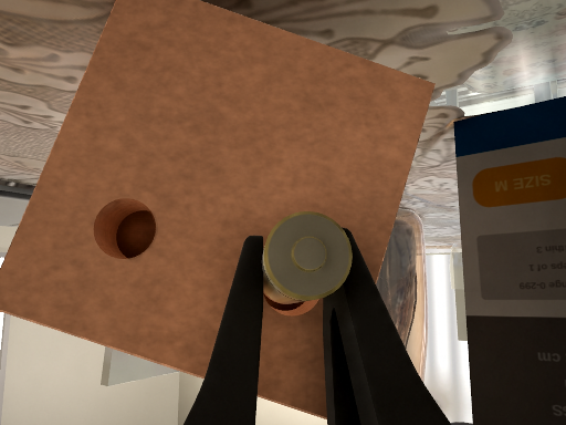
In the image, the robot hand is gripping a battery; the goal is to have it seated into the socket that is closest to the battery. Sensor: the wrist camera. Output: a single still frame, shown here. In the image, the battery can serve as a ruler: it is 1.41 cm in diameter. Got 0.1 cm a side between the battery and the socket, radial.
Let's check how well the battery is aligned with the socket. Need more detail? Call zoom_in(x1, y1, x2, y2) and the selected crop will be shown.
zoom_in(210, 210, 350, 350)
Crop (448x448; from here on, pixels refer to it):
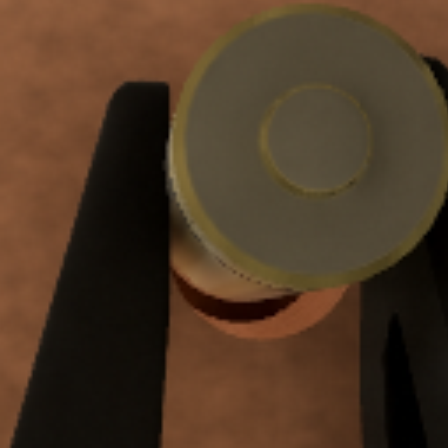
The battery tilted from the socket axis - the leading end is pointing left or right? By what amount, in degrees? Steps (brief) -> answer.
Leading end at (240, 212)
50 mm back along its center line: (318, 137)
If it were straight, that would be at (326, 201)
The difference has a component of 7.2 px left
At about 20.42 px/mm, that's 7.2 / 20.42 = 0.4 mm
Its back end leans asin(0.4 / 50) = 0° that way
=> 0°
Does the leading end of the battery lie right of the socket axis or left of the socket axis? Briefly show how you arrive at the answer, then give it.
Leading end at (240, 212), socket at (262, 240)
Gap along the axis ≈ 3.8 mm
Pushed straight in, it lands at (237, 212)
Its miss has a component of 25.7 px left
Scale that way ≈ 11.91 px/mm
Offset = 25.7 / 11.91 = 2.2 mm
=> left
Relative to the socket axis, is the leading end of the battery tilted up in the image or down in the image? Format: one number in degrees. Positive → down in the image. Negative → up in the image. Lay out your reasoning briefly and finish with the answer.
Leading end at (240, 212)
50 mm back along its center line: (318, 137)
If it were straight, that would be at (326, 201)
The difference has a component of 63.9 px up in the image
At about 20.85 px/mm, that's 63.9 / 20.85 = 3.1 mm
Its back end leans asin(3.1 / 50) = 4° that way, so its leading end points down in the image
=> 4
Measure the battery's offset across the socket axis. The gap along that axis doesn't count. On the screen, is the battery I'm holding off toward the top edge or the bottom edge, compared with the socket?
top
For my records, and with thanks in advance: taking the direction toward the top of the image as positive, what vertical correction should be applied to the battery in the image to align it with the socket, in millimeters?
-2.3 mm
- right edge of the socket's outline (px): (358, 240)
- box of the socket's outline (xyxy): [167, 143, 357, 338]
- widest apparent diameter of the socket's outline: 196 px
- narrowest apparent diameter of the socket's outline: 190 px
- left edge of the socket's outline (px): (166, 240)
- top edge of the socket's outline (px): (262, 142)
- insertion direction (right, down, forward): [-0.08, 0.14, 0.99]
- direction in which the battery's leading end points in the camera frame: [-0.07, 0.20, 0.98]
